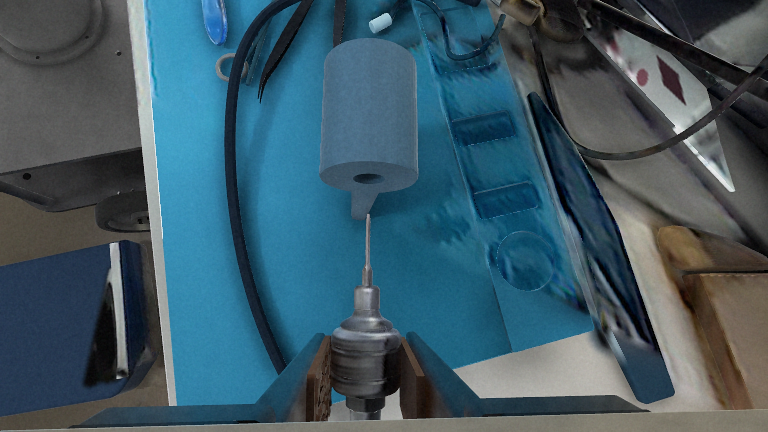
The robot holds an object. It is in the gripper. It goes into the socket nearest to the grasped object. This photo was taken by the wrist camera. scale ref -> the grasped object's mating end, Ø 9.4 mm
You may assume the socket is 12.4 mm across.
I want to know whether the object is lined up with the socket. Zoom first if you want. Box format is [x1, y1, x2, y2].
[260, 110, 470, 320]
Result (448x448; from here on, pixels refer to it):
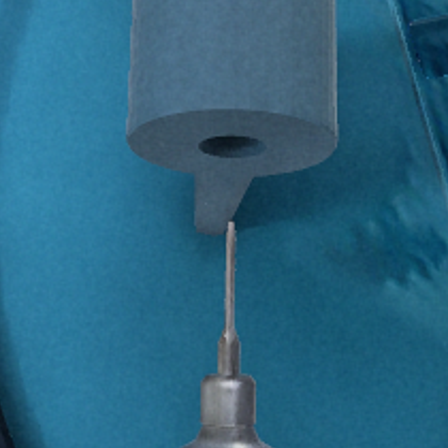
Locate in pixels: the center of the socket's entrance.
[232, 147]
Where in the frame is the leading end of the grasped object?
[231, 220]
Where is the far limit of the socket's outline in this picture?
[232, 157]
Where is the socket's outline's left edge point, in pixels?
[197, 146]
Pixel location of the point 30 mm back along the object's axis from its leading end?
[228, 397]
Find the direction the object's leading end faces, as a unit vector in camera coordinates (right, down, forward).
[0.01, -1.00, 0.09]
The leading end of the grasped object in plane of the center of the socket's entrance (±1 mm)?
No
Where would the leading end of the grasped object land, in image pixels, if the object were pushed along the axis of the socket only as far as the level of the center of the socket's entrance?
[232, 141]
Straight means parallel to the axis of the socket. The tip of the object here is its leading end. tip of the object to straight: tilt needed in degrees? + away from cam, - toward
+8.0°
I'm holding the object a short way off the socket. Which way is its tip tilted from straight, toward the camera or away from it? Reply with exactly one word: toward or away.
toward
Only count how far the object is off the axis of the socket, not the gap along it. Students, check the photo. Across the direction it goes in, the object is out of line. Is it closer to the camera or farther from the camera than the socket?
Closer
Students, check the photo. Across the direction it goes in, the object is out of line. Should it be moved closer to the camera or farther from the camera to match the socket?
Farther
